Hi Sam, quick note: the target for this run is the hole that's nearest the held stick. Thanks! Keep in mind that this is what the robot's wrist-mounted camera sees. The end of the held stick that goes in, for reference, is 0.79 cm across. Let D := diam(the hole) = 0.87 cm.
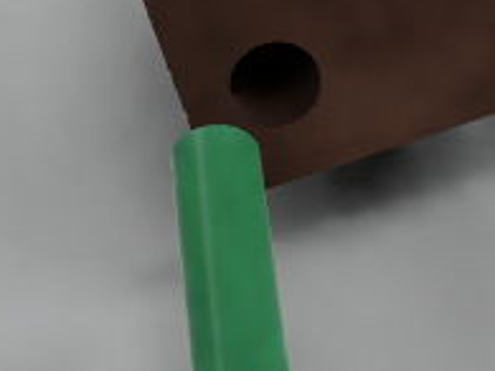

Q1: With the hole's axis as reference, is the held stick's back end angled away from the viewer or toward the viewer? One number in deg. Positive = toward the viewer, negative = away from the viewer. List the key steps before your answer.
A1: Leading end at [215, 157]
20 mm back along its center line: [237, 340]
If it were straight, that would be at [241, 280]
The difference has a component of 64.3 px away from the viewer
At about 10.57 px/mm, that's 64.3 / 10.57 = 6.1 mm
Its back end leans asin(6.1 / 20) = 18° that way, so its leading end points toward the viewer
Final answer: -18

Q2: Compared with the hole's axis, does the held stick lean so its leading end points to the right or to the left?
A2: Right

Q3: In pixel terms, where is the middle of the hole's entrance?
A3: [275, 85]

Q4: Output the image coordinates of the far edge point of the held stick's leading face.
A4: [225, 186]

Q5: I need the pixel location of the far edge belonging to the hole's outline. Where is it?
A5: [285, 126]

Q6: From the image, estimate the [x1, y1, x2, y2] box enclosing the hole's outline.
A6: [229, 41, 320, 126]

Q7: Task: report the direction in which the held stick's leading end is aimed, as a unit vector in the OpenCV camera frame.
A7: [-0.13, -0.85, 0.51]

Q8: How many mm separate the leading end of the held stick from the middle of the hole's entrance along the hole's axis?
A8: 12.3 mm

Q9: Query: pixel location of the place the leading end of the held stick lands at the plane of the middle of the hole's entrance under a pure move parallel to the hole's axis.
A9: [201, 95]
